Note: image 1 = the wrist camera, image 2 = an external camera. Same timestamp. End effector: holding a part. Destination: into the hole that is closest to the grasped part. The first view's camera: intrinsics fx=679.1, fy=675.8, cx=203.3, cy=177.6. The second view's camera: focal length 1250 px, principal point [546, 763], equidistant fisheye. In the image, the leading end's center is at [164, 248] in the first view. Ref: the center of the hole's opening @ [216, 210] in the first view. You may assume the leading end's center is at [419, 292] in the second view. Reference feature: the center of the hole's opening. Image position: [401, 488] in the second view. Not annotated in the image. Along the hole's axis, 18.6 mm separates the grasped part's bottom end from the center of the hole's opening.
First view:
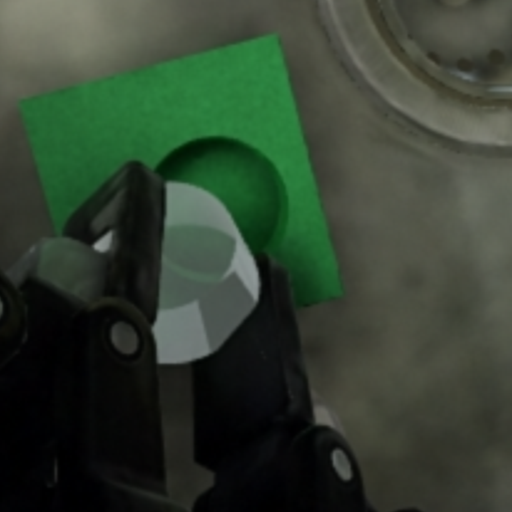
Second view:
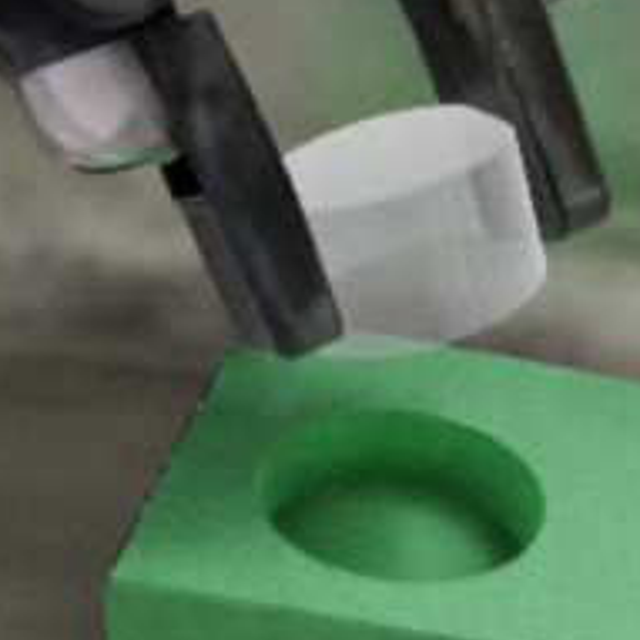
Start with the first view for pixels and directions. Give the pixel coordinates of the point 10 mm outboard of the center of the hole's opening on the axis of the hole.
[220, 215]

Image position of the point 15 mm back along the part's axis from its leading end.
[177, 290]

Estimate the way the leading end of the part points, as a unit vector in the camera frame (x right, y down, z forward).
[-0.21, -0.41, 0.89]

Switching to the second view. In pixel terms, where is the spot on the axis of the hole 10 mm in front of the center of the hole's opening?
[411, 415]

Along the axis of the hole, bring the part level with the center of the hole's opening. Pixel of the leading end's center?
[400, 424]

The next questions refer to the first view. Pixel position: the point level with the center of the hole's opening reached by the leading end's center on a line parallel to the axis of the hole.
[162, 235]

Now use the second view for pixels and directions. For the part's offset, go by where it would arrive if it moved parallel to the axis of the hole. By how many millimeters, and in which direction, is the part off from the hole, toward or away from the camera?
13.4 mm away from the camera

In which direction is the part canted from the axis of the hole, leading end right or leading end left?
right

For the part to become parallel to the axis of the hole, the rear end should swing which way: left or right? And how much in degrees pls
right, 22 deg

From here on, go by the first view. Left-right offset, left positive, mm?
12.2 mm

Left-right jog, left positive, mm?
-12.2 mm

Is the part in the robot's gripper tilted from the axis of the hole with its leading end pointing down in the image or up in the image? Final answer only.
up

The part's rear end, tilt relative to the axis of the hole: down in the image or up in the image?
down
